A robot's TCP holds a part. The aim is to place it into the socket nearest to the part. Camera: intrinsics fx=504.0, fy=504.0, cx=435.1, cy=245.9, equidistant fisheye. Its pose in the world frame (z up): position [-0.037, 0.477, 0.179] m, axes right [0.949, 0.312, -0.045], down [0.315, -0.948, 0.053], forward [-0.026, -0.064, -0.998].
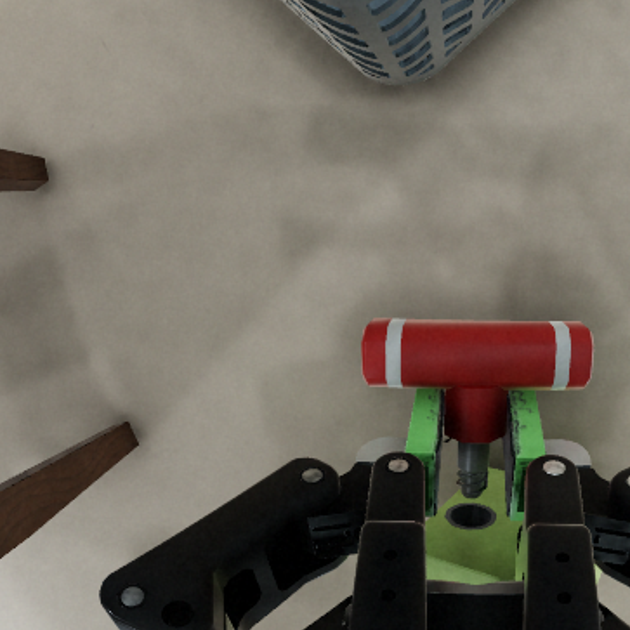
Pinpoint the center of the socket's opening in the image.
(470, 515)
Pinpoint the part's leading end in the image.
(471, 495)
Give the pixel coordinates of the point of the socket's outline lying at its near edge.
(470, 527)
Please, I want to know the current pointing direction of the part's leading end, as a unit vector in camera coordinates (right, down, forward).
[-0.01, 1.00, 0.06]
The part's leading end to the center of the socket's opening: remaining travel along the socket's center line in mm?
9.2 mm
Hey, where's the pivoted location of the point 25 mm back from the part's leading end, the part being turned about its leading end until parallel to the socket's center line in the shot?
(475, 424)
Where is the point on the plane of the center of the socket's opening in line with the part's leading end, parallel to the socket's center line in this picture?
(470, 518)
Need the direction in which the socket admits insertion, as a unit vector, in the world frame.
[0.29, -0.96, 0.00]
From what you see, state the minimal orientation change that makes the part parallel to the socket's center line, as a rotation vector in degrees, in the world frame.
[0, 0, -1]
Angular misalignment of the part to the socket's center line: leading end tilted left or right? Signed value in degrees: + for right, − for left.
1
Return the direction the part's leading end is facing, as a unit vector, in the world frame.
[0.30, -0.95, -0.01]
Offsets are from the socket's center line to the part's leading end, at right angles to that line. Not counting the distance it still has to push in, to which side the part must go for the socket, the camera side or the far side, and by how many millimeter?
To the far side, 1.8 mm.
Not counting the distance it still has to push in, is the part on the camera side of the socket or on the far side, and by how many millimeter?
On the camera side, 1.8 mm.
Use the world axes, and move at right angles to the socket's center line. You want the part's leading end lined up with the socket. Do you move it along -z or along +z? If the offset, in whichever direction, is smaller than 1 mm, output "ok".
-z
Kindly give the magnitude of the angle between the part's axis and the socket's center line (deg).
1
